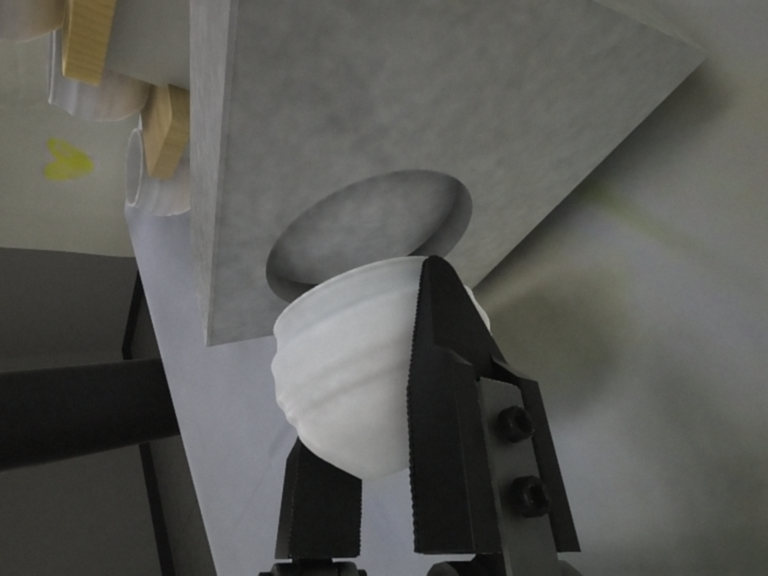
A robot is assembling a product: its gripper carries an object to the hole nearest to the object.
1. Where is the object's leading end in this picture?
[363, 304]

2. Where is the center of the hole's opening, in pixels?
[374, 252]

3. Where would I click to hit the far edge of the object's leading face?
[376, 326]

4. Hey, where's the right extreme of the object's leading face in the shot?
[446, 270]

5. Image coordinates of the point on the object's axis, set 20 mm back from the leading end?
[387, 366]

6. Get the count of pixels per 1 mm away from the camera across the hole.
1.7

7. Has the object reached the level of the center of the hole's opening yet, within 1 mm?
No

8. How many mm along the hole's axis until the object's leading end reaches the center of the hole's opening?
11.1 mm

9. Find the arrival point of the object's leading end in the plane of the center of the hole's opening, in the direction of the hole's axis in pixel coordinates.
[351, 273]

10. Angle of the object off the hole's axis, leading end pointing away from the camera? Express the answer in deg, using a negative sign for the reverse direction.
-4

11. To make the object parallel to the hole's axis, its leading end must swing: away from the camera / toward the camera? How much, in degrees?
Away, 4°

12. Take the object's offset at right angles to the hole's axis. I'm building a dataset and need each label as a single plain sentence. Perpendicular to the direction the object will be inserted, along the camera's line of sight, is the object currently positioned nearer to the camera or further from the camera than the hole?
It is positioned further from the camera.

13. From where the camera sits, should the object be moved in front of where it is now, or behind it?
in front
